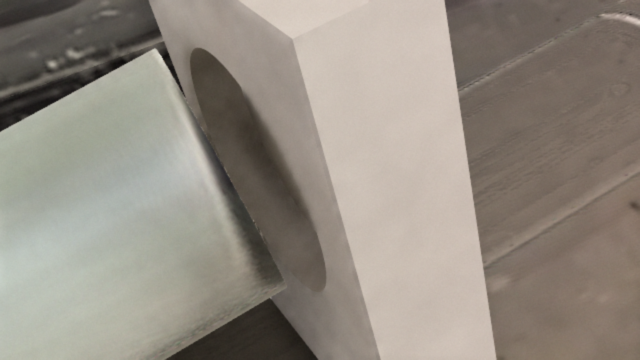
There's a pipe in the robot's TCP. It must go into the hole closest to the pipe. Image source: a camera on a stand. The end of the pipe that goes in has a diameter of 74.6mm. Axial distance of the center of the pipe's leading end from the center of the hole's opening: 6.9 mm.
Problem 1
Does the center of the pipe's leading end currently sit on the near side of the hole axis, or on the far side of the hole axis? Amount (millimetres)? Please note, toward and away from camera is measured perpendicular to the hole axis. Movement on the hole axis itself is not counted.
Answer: far side, 1 mm
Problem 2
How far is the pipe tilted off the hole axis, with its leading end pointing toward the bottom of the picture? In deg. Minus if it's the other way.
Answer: -2
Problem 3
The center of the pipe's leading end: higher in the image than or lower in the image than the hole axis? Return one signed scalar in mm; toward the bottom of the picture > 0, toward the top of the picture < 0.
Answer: -5
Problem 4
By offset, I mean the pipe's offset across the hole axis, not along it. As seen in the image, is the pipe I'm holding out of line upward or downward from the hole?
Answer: upward
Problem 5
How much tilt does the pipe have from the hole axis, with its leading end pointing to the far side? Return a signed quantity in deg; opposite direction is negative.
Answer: -9
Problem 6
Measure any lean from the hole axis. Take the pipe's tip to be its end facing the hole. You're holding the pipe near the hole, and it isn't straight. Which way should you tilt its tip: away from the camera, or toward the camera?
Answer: away
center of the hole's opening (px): (254, 172)
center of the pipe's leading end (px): (223, 168)
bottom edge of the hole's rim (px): (317, 292)
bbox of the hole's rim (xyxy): [190, 47, 326, 291]
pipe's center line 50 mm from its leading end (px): (60, 259)
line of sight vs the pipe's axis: 88°
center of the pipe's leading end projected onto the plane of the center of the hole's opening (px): (245, 156)
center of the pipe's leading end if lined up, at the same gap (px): (233, 184)
